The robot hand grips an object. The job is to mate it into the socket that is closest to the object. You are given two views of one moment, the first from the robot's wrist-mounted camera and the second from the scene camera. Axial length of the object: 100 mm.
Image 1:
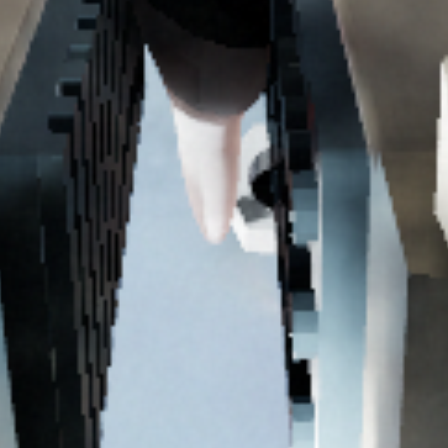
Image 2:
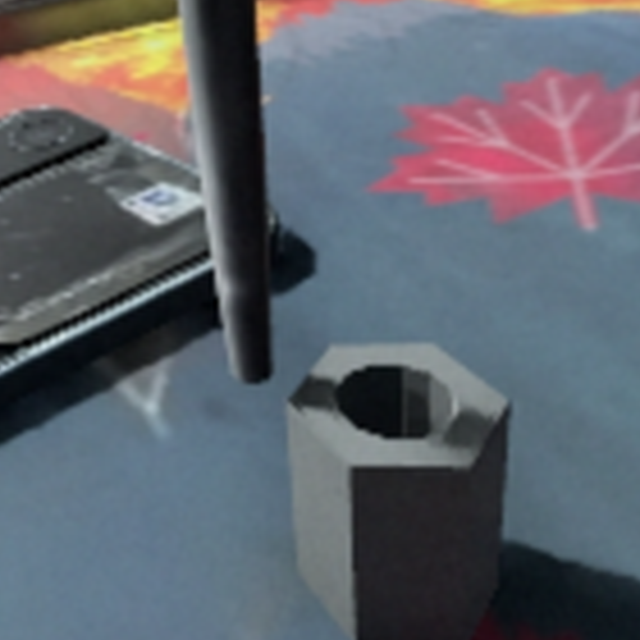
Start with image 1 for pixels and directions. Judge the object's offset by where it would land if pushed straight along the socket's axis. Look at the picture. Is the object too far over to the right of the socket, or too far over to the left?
left

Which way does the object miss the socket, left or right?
left

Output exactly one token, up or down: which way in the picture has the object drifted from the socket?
down
